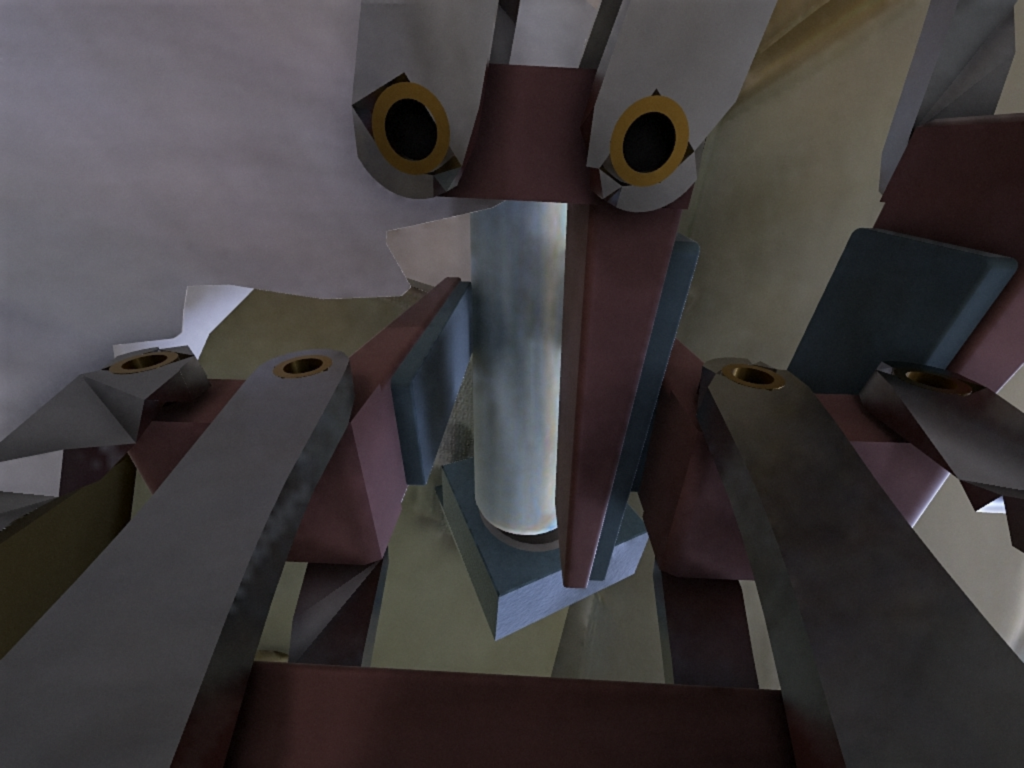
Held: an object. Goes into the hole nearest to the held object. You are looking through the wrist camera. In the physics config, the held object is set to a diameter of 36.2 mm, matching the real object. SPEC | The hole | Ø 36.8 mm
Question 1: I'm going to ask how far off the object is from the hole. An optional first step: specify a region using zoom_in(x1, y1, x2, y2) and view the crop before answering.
zoom_in(320, 110, 910, 700)
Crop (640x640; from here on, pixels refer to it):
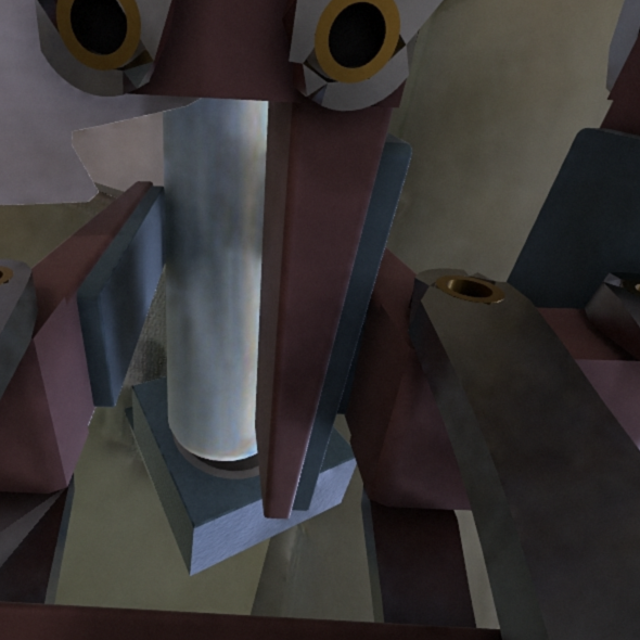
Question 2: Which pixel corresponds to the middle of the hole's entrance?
[230, 426]
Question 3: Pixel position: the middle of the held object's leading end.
[223, 423]
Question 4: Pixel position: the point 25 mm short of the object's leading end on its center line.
[224, 358]
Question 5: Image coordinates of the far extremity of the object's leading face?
[228, 392]
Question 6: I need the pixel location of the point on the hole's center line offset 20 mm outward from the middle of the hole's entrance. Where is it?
[235, 386]
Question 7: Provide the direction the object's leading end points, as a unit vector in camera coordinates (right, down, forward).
[0.01, 0.92, 0.39]
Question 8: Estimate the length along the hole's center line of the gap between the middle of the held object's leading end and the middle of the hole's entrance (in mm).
12.4
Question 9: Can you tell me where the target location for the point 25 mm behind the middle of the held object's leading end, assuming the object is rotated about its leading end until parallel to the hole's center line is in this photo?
[230, 367]
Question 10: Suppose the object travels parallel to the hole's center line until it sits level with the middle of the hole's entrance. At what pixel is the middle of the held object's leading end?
[220, 447]
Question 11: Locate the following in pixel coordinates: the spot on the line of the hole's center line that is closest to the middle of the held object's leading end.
[233, 402]
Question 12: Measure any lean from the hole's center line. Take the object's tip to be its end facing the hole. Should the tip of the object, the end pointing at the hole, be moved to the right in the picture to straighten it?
No
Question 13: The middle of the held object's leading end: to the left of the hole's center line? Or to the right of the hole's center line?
left
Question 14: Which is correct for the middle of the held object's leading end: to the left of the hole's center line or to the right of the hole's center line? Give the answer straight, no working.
left
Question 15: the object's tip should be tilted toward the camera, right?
no
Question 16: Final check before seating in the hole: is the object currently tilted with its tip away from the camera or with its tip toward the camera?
It is tilted with its tip 9° toward the camera.
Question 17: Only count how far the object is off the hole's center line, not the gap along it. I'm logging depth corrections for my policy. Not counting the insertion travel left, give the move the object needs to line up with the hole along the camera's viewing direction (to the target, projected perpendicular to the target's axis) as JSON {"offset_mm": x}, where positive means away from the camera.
{"offset_mm": 10.0}
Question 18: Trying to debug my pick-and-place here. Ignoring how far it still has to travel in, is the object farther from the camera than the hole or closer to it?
Closer
